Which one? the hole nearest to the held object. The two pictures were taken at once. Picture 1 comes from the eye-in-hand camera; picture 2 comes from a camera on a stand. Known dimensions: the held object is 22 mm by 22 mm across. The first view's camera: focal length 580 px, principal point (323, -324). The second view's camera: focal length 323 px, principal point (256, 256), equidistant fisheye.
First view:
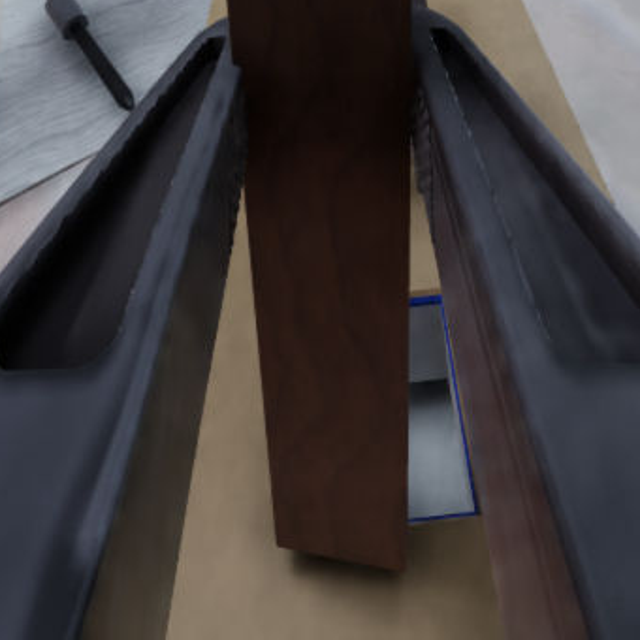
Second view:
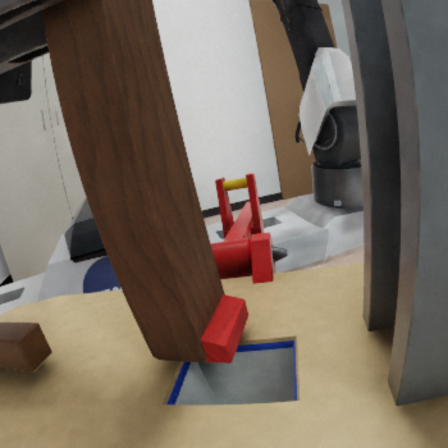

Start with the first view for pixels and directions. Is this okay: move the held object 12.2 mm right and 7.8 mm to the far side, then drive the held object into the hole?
No. Swing the held object's upper end 5° left and 2° to the far side, pivoting on its leading end. Twist it 8° counterclockwise, as seen from its upper end. Then make that move, and push it straight in.
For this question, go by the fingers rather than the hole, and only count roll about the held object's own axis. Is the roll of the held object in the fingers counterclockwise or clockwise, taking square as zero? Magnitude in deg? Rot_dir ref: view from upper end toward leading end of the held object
Clockwise, 8°
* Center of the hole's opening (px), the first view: (399, 393)
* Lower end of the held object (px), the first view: (346, 462)
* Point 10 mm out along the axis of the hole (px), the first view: (394, 359)
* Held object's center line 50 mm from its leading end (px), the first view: (339, 272)
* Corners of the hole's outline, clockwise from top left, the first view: (336, 301), (442, 289), (481, 514), (343, 529)
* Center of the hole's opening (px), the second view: (234, 369)
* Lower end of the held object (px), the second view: (204, 337)
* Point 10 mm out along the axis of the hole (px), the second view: (226, 337)
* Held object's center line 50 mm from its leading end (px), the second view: (147, 160)
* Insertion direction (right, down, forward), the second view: [0.16, 0.93, 0.34]
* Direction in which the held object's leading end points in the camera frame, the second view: [0.19, 0.88, 0.43]
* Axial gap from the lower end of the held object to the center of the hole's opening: 3.1 mm
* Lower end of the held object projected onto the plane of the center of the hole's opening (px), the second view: (207, 346)
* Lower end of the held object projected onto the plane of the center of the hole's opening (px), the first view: (348, 473)
